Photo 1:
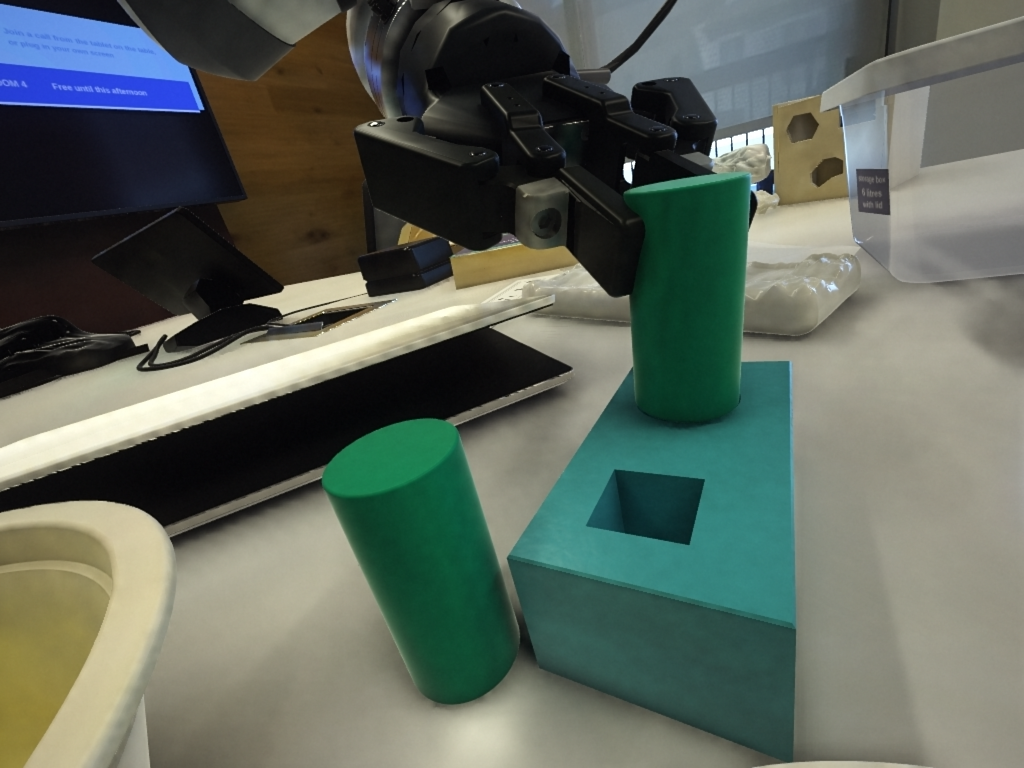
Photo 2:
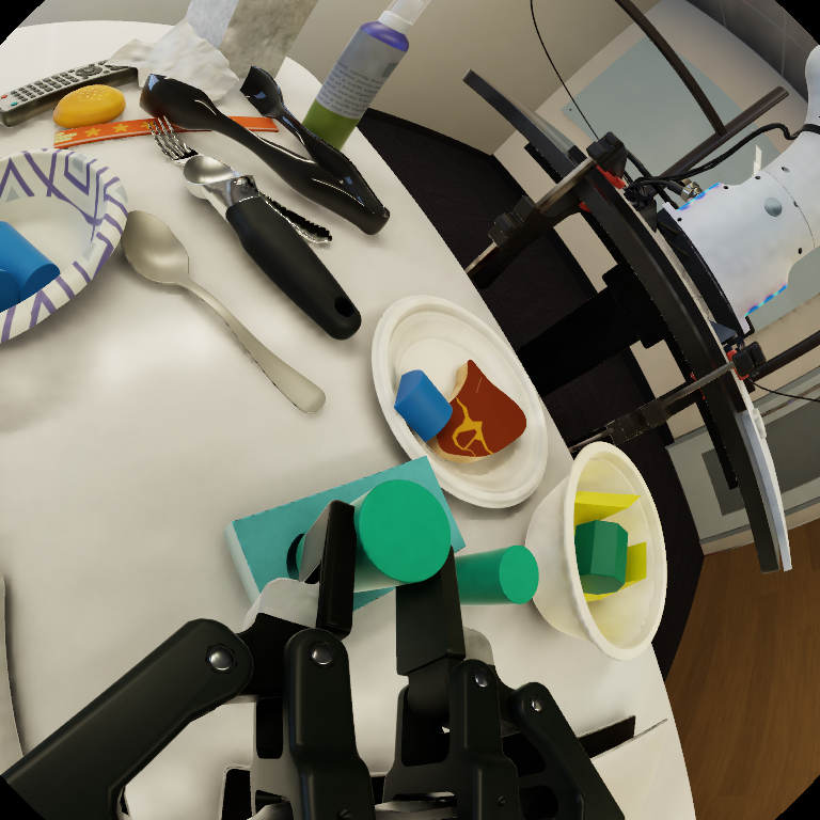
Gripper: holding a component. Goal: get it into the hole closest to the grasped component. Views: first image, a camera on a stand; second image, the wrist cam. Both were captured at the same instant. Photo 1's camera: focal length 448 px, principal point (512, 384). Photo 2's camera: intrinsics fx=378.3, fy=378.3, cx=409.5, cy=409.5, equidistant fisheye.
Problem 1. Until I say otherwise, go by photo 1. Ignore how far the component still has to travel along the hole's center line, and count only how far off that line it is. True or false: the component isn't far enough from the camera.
True

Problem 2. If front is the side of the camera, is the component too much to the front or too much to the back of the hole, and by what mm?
Too much to the front, 3 mm.

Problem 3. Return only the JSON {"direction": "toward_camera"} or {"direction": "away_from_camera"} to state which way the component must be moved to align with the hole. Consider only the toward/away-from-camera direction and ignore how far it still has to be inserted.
{"direction": "away_from_camera"}

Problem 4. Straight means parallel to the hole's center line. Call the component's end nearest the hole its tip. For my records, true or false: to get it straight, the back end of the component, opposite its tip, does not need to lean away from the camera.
False

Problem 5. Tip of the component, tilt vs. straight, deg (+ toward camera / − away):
-2°

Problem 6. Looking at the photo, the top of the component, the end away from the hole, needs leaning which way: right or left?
left
